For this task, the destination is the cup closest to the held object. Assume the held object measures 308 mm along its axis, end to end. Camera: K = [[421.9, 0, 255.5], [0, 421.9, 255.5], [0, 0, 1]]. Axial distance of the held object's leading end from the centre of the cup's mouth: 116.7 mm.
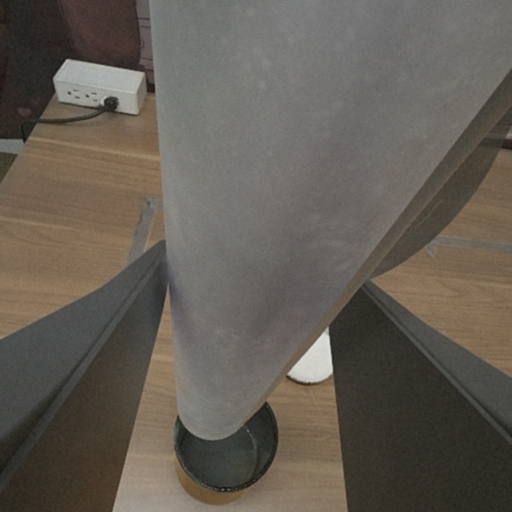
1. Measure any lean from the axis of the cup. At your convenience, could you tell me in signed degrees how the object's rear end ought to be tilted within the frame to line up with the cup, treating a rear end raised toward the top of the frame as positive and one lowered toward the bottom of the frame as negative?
+6°

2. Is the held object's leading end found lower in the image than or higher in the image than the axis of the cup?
lower

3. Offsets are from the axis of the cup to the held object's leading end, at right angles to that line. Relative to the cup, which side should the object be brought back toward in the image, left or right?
Right

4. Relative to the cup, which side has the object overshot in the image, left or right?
Left

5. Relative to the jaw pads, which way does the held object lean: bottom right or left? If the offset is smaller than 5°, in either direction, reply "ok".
ok
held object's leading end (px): [213, 401]
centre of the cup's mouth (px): [227, 432]
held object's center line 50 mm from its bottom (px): [220, 382]
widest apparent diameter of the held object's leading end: 76 px
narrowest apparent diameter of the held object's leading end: 72 px
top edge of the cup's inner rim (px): [228, 383]
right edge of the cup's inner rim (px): [275, 434]
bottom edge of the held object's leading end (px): [211, 440]
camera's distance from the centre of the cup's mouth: 39.9 cm
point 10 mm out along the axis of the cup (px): [228, 429]
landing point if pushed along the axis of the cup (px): [204, 443]
